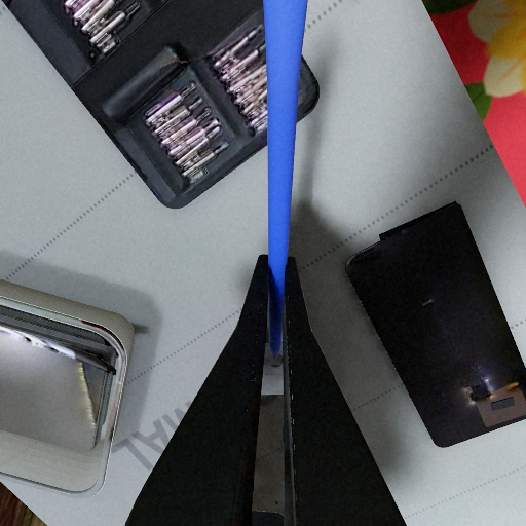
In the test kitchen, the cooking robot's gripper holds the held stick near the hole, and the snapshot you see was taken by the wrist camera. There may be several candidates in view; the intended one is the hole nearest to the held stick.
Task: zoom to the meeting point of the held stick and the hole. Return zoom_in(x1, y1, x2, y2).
zoom_in(220, 300, 330, 410)
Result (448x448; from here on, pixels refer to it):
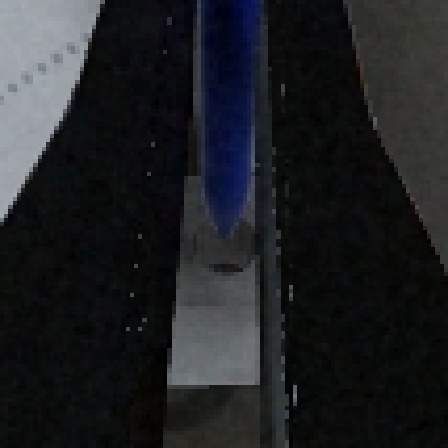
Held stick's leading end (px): [224, 233]
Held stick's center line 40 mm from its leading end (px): [229, 71]
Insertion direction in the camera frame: [0.01, 0.66, 0.75]
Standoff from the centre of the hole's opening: 2.6 mm
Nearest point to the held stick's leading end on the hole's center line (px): [225, 234]
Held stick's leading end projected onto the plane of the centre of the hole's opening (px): [224, 241]
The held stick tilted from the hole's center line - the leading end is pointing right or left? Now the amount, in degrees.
Right, 0.4 degrees
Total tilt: 0.5 degrees
